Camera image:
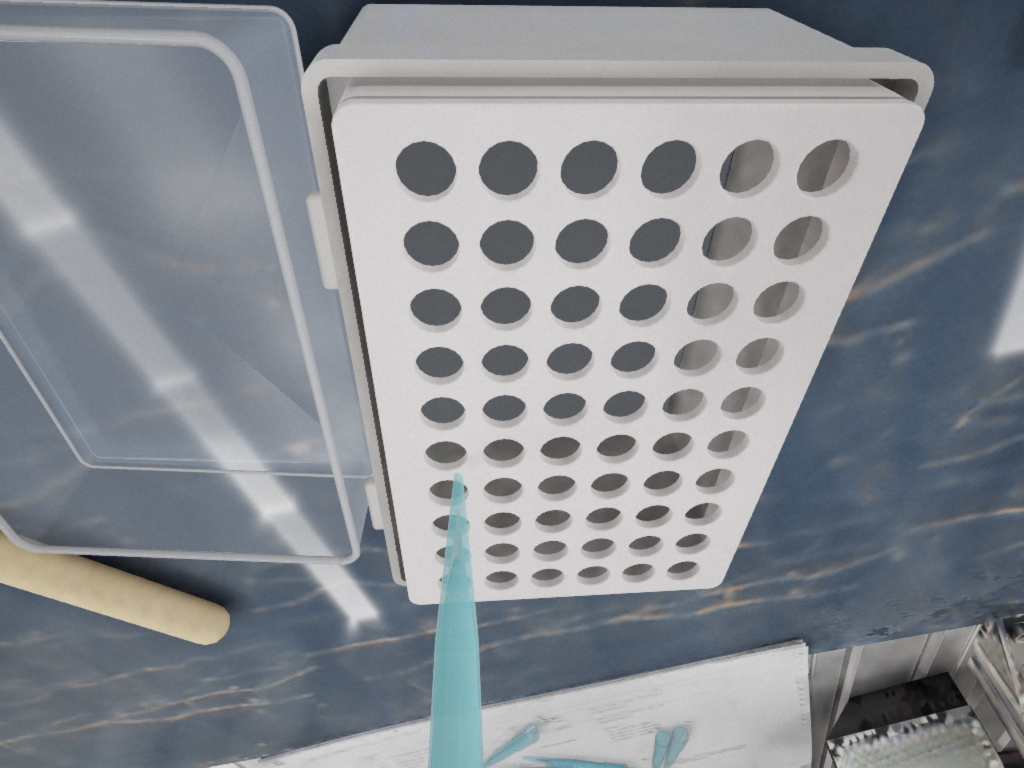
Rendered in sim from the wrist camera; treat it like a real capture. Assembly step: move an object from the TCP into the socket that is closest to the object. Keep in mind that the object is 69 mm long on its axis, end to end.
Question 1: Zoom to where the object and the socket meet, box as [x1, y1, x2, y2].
[340, 380, 570, 610]
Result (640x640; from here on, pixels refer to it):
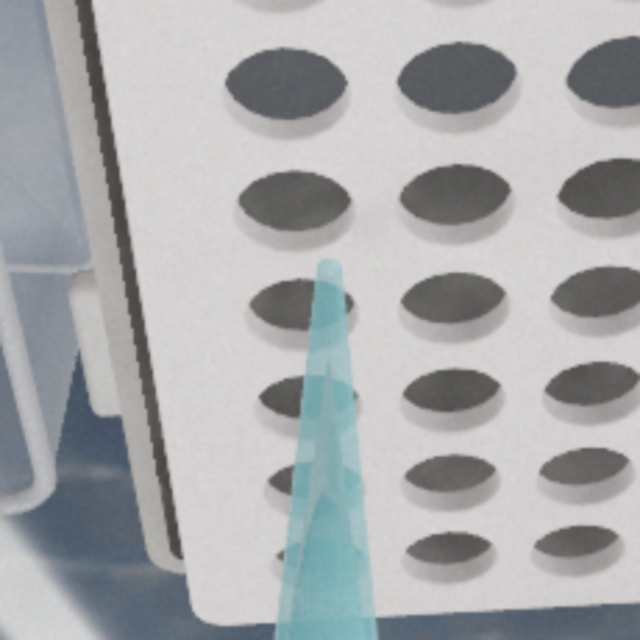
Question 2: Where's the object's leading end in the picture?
(329, 266)
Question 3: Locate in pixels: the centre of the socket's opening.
(294, 213)
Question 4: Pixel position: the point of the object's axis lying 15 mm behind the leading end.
(327, 460)
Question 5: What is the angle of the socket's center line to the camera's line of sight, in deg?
47.1
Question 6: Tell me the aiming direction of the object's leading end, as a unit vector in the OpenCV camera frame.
[-0.06, -0.64, 0.76]
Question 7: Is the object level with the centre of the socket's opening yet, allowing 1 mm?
no
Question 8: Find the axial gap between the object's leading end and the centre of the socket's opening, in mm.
2.7
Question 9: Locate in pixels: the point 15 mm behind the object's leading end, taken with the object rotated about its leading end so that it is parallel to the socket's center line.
(331, 461)
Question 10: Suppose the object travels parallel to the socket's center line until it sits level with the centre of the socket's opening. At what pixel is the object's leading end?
(329, 234)
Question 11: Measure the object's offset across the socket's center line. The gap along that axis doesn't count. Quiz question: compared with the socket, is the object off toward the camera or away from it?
Away from it
